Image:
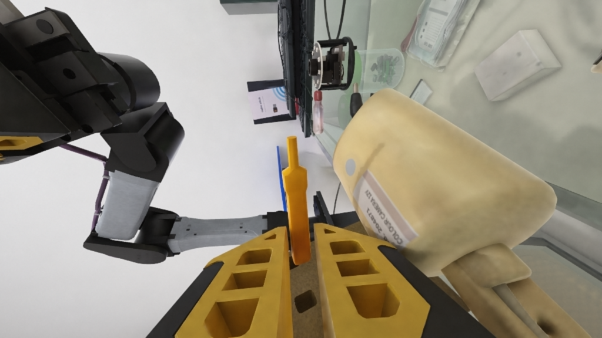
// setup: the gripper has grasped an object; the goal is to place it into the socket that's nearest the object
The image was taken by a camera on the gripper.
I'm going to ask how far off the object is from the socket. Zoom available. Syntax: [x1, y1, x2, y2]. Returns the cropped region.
[240, 188, 390, 338]
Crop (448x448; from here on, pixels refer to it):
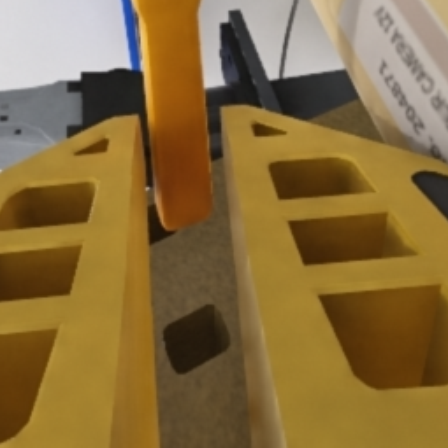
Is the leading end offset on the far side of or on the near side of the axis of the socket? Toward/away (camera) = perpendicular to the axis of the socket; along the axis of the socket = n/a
Far side
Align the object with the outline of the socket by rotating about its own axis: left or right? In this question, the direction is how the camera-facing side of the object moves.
Right
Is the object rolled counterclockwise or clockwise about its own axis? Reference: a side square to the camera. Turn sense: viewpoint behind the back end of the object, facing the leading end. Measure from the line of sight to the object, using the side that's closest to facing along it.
Counterclockwise
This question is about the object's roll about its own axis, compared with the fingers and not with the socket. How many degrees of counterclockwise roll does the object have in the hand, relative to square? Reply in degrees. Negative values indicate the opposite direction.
14
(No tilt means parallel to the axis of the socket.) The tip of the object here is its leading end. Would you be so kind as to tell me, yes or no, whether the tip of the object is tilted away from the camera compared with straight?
No
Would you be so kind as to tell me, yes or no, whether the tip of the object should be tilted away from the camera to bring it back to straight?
Yes
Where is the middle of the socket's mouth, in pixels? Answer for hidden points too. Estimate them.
[196, 337]
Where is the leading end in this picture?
[185, 213]
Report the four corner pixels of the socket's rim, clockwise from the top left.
[158, 329], [214, 300], [235, 345], [175, 379]
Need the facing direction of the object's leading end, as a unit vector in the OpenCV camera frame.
[0.06, 0.86, 0.50]
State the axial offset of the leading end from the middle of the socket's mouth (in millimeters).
34.5 mm
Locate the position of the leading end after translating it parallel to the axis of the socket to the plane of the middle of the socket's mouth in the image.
[193, 303]
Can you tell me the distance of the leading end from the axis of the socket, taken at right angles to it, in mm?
6.4 mm
